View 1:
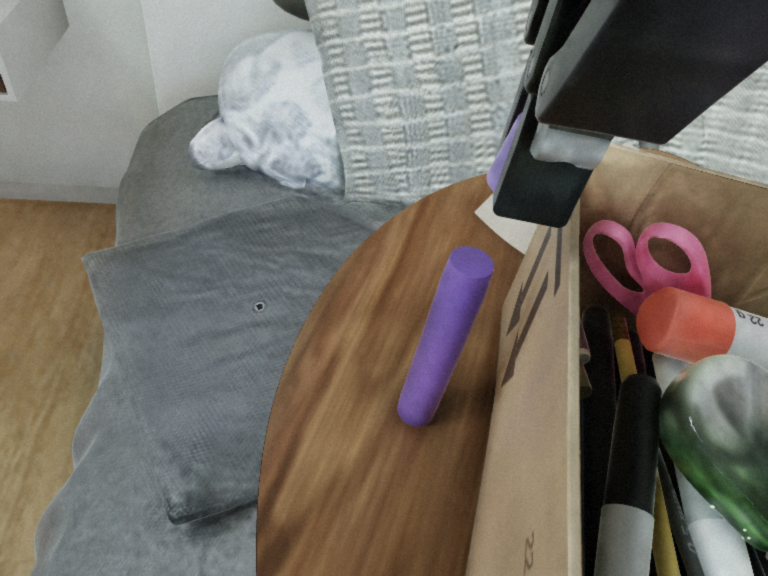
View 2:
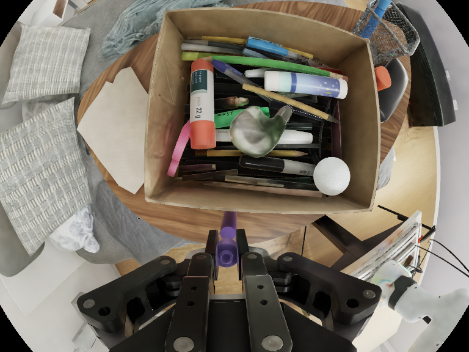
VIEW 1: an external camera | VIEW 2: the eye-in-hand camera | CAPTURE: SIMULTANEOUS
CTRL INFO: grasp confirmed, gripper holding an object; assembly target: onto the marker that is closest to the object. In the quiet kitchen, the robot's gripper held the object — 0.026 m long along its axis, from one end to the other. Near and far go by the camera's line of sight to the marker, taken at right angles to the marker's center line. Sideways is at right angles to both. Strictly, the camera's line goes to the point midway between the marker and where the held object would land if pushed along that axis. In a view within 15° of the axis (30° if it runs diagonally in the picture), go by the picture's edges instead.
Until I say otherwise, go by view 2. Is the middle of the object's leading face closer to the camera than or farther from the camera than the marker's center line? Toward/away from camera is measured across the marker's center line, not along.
closer
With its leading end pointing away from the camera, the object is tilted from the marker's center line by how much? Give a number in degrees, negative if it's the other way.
11
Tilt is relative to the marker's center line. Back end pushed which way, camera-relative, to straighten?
Away from the camera.
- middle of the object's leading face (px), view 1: (508, 188)
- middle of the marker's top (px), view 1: (472, 261)
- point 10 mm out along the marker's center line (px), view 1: (480, 239)
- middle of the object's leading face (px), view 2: (227, 247)
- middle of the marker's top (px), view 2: (228, 233)
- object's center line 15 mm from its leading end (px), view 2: (226, 252)
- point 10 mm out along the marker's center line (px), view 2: (227, 238)
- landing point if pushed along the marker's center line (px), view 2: (228, 231)
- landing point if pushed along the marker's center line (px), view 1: (479, 263)
